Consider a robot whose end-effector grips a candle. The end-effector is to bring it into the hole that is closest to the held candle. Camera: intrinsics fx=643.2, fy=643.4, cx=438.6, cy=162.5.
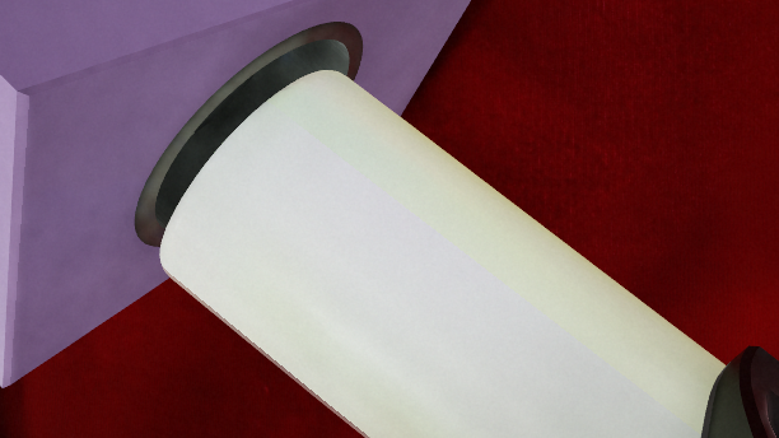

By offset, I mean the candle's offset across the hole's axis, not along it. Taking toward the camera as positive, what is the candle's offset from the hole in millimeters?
8.2 mm

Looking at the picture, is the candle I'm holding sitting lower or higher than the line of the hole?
lower

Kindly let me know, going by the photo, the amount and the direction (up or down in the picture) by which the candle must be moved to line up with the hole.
Up, 5.1 mm

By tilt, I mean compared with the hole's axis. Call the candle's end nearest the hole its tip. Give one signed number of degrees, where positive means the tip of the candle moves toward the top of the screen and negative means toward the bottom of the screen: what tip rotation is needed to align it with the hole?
4

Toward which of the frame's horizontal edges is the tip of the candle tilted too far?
Toward the bottom edge
